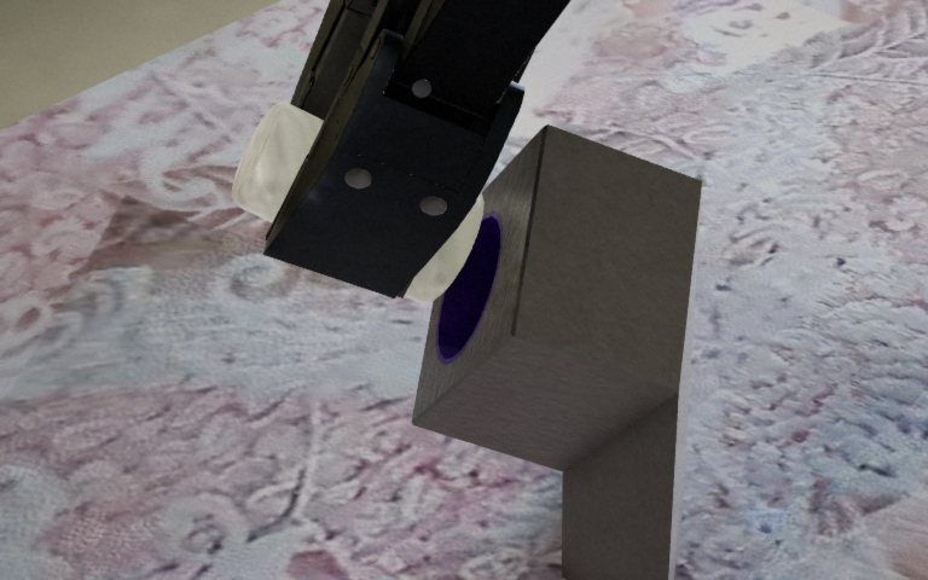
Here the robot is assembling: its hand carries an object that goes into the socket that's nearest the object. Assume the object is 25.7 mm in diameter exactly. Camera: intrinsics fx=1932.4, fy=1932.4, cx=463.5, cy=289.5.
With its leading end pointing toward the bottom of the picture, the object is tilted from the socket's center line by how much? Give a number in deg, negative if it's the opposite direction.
+6
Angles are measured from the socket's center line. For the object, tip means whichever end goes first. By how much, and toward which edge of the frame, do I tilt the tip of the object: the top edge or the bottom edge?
6° toward the top edge
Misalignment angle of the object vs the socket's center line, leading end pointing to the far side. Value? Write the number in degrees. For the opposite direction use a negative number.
+2
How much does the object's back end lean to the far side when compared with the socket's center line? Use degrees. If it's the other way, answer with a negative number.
-2
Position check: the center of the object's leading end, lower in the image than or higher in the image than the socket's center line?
Higher
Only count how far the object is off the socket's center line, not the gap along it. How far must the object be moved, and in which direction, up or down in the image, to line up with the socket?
6.7 mm down
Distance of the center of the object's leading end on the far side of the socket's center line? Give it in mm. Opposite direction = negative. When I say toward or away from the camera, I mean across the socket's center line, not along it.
+6.0
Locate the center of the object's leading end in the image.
[453, 246]
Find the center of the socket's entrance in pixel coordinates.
[468, 287]
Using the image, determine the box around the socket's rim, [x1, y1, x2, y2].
[438, 217, 500, 358]
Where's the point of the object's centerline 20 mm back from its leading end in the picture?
[364, 203]
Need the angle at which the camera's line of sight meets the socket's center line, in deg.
74
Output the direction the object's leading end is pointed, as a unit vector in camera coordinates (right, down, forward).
[0.86, 0.41, 0.31]
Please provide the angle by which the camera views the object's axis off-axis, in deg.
73
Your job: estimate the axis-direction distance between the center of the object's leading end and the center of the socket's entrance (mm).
3.9
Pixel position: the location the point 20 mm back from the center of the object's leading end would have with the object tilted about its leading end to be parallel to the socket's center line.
[359, 214]
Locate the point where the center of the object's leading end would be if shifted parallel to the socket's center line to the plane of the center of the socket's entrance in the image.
[471, 252]
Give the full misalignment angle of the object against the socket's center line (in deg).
7
